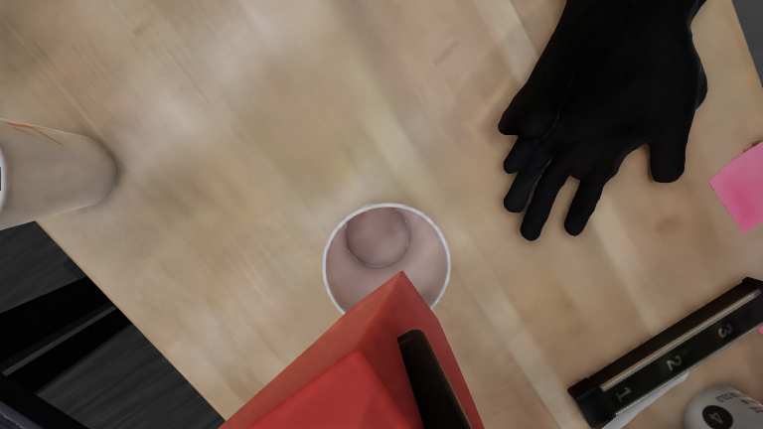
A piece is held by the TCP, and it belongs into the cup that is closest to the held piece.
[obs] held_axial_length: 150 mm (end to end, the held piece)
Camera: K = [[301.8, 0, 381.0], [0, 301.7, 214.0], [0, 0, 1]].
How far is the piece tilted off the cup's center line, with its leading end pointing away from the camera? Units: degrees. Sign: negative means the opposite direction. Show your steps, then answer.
Leading end at (395, 313)
50 mm back along its center line: (388, 337)
If it were straight, that would be at (410, 371)
The difference has a component of 34.9 px towards the camera
At about 2.13 px/mm, that's 34.9 / 2.13 = 16.4 mm
Its tail end leans asin(16.4 / 50) = 19° that way, so its leading end points away from the camera
Final answer: 19
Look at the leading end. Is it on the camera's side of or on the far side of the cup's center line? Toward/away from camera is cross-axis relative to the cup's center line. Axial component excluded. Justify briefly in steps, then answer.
Leading end at (395, 313), cup at (387, 268)
Gap along the axis ≈ 9.4 mm
Pushed straight in, it lands at (393, 306)
Its miss has a component of 37.4 px away from the camera
Scale that way ≈ 1.54 px/mm
Offset = 37.4 / 1.54 = 24.3 mm
Final answer: far side
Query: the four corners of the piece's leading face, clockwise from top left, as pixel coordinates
(352, 306), (402, 269), (439, 321), (387, 359)
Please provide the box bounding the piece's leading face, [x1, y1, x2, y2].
[352, 269, 439, 359]
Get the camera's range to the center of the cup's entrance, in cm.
18.4 cm
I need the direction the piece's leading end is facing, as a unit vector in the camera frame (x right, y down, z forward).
[0.10, 0.13, 0.99]
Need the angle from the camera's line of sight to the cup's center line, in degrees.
21
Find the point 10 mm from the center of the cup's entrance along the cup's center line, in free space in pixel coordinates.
(389, 274)
